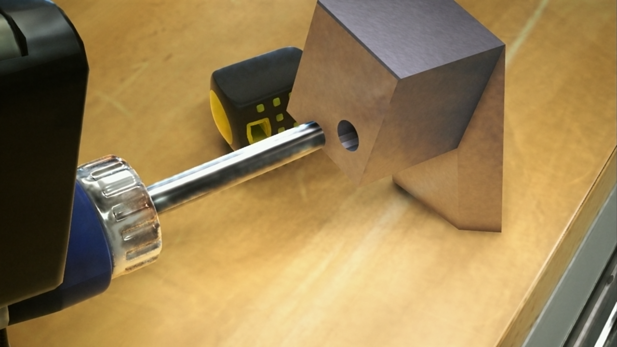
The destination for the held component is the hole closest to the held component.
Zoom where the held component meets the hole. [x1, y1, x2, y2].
[220, 30, 400, 210]
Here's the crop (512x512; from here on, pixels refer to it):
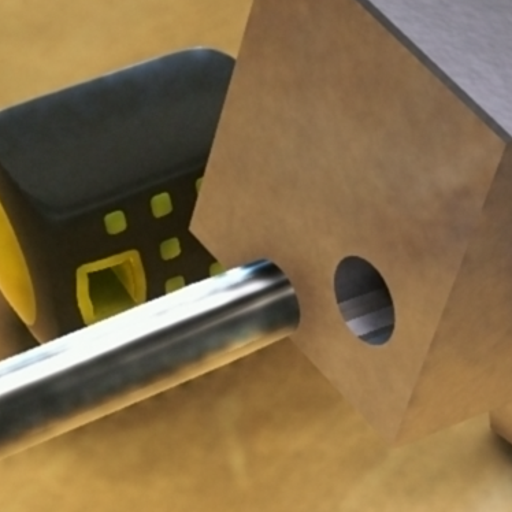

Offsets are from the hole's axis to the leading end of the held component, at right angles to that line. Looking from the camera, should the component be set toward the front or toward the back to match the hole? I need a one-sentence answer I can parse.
It should be set toward the front.

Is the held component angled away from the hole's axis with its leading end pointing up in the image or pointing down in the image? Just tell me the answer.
Up

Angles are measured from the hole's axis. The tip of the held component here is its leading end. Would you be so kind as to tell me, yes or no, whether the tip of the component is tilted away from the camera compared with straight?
No

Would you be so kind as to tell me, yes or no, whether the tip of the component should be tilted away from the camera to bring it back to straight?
Yes

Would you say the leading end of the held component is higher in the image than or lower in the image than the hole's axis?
Higher

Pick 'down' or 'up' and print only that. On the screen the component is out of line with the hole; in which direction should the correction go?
down

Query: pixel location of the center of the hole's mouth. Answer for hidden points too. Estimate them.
(364, 300)

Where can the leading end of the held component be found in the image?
(275, 296)

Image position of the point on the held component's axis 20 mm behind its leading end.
(106, 363)

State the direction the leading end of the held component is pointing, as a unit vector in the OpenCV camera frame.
[0.80, -0.33, 0.50]

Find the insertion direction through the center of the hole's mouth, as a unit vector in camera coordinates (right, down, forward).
[0.78, -0.29, 0.56]

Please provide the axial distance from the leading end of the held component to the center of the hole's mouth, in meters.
0.0088

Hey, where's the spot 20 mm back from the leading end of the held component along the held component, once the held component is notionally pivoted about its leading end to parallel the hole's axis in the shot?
(110, 354)

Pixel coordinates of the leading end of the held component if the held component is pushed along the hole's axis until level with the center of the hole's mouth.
(343, 273)
